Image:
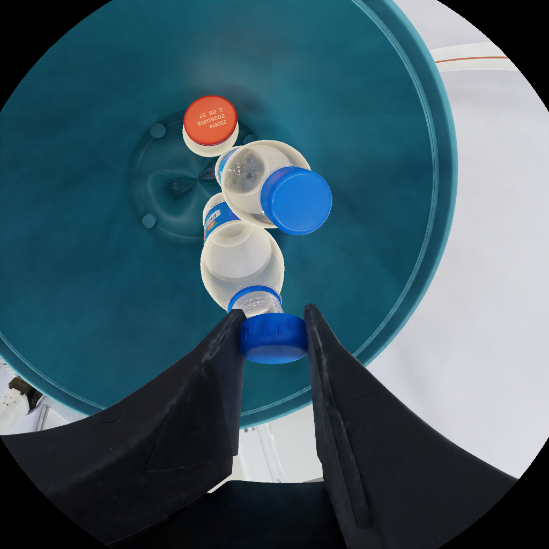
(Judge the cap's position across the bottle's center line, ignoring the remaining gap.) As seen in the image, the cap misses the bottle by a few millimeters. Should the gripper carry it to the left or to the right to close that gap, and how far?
To the left, 5.3 mm
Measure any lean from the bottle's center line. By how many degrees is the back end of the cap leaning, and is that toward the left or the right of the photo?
17°, toward the left.
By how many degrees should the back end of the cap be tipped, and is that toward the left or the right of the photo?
17°, toward the right.
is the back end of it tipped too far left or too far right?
left
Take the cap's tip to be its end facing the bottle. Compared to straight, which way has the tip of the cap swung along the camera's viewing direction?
Toward the camera
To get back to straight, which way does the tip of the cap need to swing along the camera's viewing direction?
Away from the camera
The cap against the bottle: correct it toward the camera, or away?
away
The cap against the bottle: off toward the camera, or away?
toward the camera
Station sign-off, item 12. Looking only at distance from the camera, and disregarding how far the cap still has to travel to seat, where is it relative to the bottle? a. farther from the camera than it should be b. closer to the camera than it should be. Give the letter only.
b
